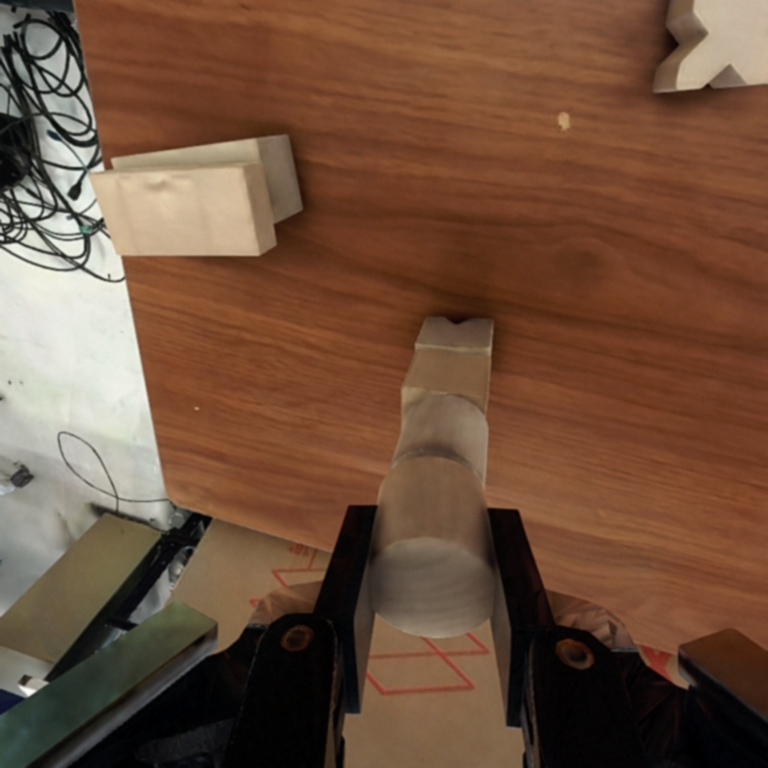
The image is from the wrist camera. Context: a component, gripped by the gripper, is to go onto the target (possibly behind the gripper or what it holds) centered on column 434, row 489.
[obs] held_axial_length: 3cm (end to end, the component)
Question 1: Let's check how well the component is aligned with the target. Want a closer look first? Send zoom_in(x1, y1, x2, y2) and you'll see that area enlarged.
zoom_in(330, 360, 600, 630)
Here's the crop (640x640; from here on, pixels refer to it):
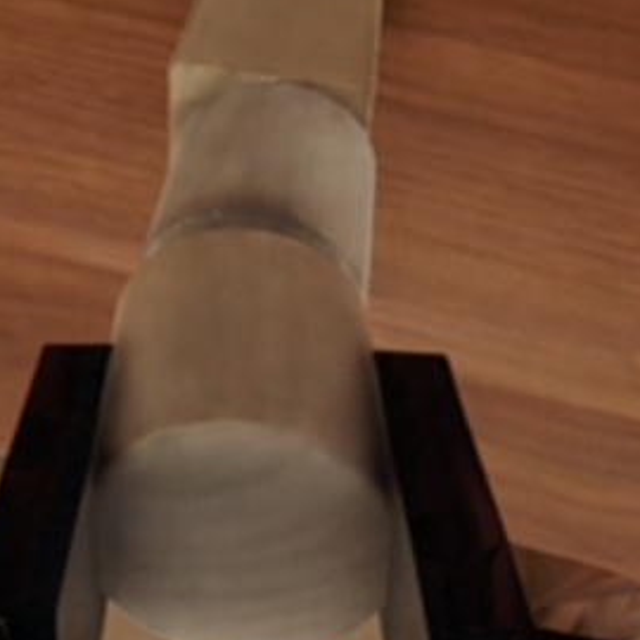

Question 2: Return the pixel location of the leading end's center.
x=241, y=333

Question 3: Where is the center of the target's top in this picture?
x=247, y=306

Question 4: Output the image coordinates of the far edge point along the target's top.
x=231, y=385

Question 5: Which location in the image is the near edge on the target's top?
x=264, y=218

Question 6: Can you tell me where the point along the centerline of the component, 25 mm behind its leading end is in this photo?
x=240, y=508

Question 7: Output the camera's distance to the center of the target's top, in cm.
13.7 cm

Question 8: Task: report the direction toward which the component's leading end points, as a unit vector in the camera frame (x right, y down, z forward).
[0.10, -0.41, 0.91]

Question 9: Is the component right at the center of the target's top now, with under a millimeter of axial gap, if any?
No

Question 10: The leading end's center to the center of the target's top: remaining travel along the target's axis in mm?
10 mm

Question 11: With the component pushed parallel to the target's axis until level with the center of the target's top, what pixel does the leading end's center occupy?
x=253, y=272

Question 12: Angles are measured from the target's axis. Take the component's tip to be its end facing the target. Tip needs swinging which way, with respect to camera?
Toward the camera.

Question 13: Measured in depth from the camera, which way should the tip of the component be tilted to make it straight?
Toward the camera

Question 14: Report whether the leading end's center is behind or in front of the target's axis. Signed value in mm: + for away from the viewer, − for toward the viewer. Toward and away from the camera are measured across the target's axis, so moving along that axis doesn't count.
-6

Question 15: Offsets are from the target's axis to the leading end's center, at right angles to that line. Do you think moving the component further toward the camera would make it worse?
Yes

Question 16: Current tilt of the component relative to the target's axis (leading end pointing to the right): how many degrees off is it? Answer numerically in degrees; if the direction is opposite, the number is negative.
-7

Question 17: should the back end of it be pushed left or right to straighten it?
left

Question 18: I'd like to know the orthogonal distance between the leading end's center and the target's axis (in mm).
6 mm
